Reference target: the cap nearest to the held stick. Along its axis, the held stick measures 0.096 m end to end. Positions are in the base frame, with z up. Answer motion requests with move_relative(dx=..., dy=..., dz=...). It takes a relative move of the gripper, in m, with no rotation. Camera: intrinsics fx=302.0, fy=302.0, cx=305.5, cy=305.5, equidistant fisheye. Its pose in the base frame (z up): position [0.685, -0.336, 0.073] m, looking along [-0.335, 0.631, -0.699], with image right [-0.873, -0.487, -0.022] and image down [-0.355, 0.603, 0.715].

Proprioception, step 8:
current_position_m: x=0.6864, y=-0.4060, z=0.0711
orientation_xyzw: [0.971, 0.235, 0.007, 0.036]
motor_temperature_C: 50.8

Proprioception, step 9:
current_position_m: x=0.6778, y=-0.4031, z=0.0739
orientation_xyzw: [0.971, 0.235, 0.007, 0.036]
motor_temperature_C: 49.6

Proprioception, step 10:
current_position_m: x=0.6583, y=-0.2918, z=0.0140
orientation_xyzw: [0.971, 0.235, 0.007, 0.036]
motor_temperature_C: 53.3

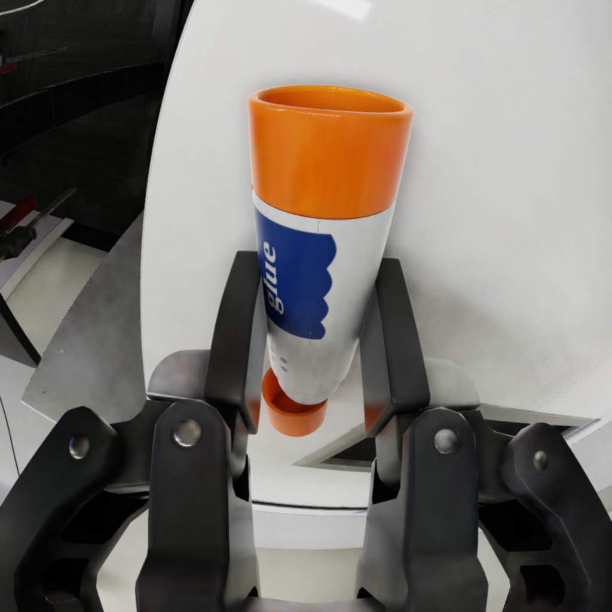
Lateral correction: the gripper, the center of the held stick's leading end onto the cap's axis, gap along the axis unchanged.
move_relative(dx=0.0043, dy=0.0023, dz=0.0003)
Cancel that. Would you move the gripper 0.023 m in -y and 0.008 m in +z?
move_relative(dx=0.0000, dy=-0.0230, dz=0.0080)
